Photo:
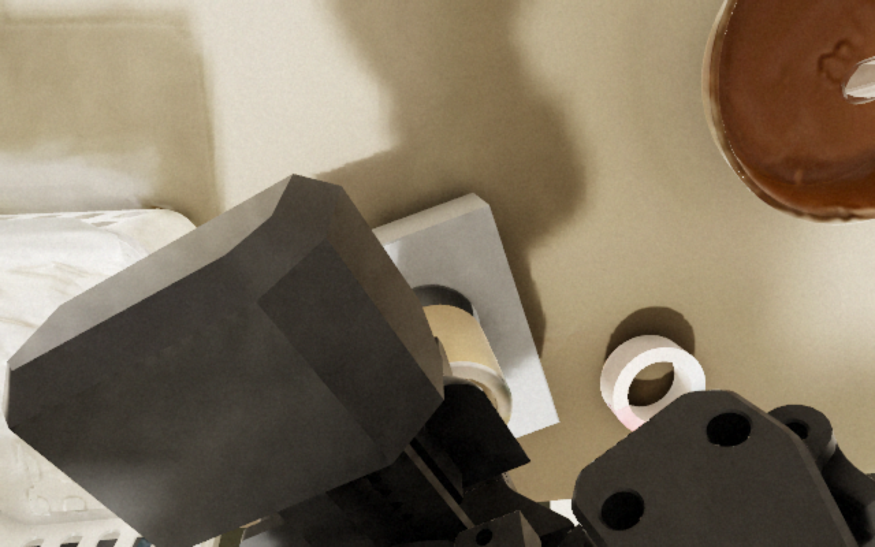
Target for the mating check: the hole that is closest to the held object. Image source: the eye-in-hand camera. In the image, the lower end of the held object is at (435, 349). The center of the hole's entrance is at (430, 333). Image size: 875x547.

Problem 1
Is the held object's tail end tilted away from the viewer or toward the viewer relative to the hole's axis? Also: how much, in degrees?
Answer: Away, 11.0 degrees

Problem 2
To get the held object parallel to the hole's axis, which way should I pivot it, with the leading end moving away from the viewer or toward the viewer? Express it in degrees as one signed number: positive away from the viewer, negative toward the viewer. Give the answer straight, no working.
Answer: 11.0

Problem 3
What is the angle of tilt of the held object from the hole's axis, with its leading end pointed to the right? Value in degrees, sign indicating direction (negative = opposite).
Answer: -0.6

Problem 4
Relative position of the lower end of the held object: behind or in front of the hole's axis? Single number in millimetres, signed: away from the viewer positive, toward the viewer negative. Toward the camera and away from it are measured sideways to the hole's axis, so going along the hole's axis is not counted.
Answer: 2.9

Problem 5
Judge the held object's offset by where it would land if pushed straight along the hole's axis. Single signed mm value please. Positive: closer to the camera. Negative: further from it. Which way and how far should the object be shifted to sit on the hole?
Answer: 2.9

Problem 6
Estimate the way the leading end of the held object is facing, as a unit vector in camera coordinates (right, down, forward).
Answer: [-0.17, -0.42, 0.89]

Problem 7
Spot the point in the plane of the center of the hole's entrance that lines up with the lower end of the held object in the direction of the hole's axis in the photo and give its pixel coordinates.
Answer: (432, 339)
